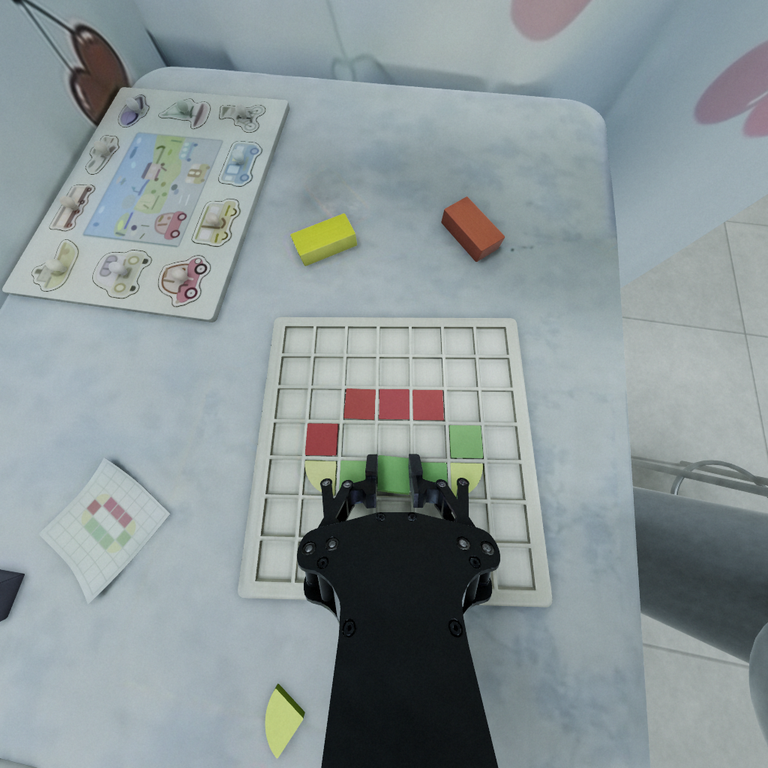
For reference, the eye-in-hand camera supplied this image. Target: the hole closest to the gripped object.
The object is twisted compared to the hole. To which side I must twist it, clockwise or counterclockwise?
Counterclockwise

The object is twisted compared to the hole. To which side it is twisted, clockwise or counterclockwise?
Clockwise

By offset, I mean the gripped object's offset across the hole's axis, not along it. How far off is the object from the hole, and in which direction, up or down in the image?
5 mm up

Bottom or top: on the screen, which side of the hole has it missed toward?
top

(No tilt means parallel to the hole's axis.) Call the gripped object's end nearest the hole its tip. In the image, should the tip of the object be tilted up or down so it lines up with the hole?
up

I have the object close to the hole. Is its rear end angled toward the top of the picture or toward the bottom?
Top

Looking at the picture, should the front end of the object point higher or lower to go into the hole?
higher

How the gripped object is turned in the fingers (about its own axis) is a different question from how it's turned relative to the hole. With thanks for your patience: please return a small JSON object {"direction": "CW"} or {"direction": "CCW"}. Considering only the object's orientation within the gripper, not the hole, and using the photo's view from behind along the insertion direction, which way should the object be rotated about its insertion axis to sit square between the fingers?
{"direction": "CCW"}

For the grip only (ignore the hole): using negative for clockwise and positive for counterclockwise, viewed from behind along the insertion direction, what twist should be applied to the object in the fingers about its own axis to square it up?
7°
